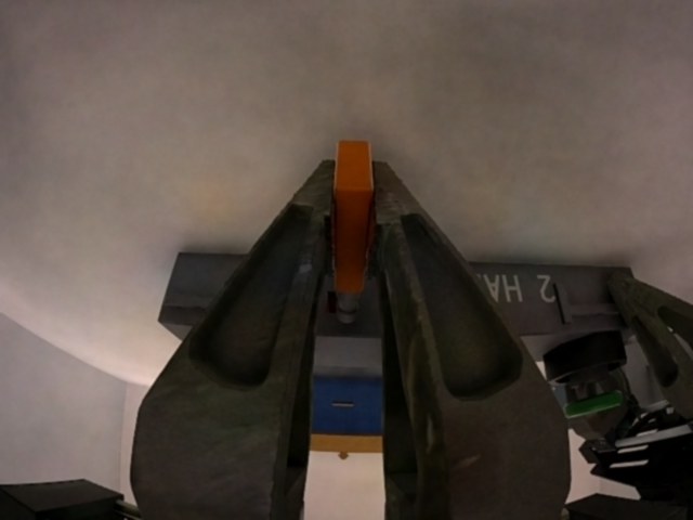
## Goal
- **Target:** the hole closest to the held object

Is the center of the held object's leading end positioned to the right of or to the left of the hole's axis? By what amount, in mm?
right, 3.3 mm
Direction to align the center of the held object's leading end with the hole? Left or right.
left
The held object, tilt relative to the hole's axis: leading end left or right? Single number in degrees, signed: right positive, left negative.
-1
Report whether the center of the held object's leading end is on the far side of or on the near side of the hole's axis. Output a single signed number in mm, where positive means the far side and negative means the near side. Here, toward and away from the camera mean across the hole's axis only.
-7.3
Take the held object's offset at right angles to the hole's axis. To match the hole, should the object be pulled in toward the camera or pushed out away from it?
Pushed out
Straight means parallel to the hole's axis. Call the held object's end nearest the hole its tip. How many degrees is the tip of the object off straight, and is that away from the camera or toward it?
7°, toward the camera
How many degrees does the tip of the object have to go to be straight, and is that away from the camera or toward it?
7°, away from the camera
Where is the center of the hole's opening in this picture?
(338, 302)
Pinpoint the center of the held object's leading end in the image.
(346, 314)
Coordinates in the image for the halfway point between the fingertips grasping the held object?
(352, 173)
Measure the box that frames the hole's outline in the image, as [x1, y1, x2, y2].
[325, 291, 350, 313]
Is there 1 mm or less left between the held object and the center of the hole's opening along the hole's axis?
no
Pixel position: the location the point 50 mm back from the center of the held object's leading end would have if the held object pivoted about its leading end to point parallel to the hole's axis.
(347, 231)
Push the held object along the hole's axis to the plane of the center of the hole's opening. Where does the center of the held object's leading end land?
(346, 319)
